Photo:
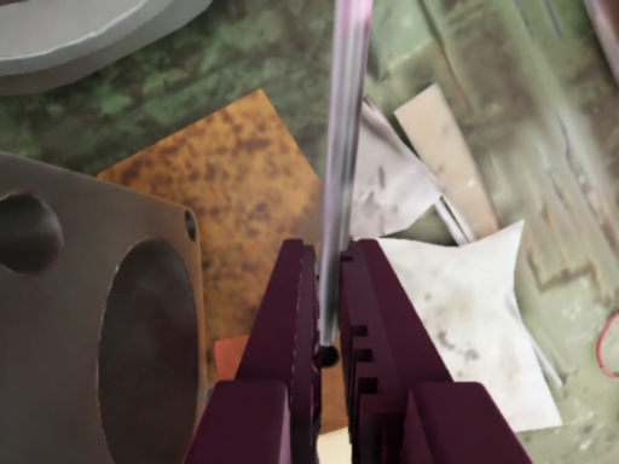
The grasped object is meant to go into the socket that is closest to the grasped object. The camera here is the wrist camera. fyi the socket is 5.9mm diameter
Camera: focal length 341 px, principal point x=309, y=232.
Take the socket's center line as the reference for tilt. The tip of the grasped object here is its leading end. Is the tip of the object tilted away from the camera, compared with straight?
No

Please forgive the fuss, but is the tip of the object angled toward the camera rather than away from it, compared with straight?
Yes

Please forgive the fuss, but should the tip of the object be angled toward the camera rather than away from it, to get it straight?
No
